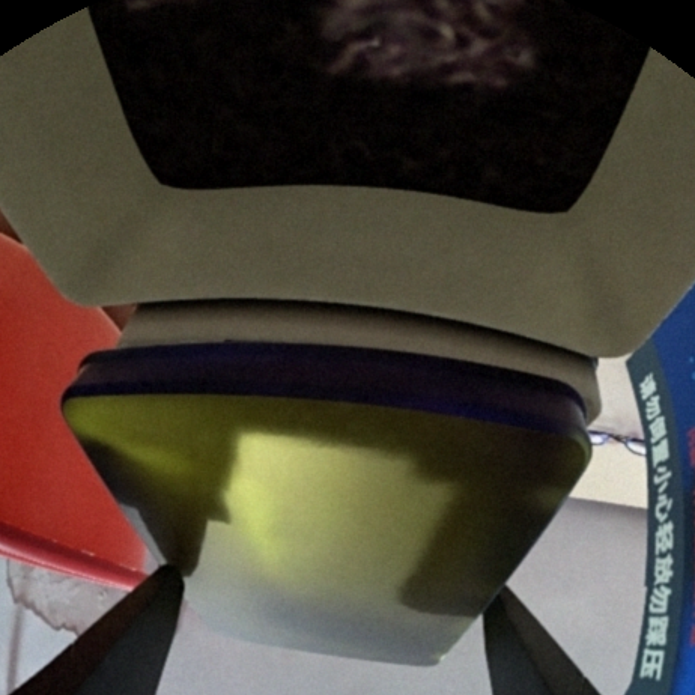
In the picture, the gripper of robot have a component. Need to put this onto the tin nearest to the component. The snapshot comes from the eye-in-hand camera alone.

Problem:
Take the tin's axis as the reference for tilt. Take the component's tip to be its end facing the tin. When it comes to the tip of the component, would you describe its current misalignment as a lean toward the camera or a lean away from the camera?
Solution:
Away
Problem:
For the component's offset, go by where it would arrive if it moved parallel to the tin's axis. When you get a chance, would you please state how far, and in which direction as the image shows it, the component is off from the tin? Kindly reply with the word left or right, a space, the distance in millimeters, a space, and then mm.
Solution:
left 4.4 mm
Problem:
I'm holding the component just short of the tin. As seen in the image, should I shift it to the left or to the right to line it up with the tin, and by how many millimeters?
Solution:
To the right, 4.4 mm
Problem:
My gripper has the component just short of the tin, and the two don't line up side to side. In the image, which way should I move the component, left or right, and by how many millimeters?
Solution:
Right, 4.4 mm
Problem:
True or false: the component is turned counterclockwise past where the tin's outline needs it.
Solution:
True
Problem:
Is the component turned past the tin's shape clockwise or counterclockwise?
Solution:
counterclockwise
